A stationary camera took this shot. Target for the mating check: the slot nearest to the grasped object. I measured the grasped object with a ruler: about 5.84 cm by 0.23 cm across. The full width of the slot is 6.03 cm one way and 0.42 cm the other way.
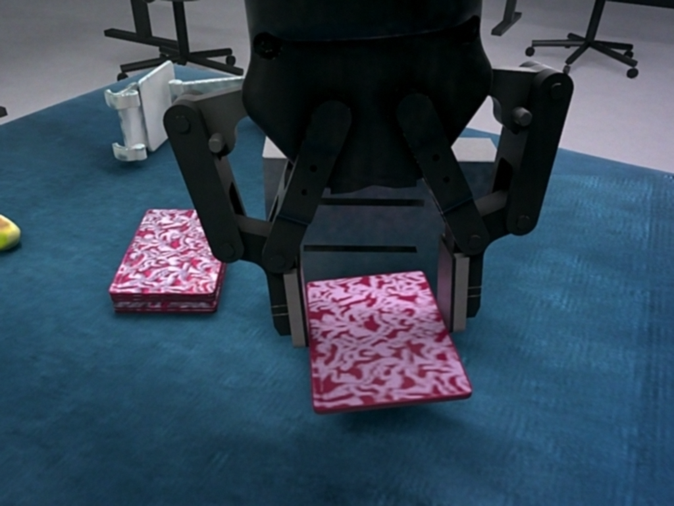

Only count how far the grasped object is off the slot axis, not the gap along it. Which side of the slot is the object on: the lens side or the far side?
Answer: the far side
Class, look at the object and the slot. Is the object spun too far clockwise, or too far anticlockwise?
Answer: anticlockwise
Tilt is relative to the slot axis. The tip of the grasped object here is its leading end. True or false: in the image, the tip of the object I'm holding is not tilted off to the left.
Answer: False
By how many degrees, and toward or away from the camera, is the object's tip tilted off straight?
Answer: 7 degrees, away from the camera.
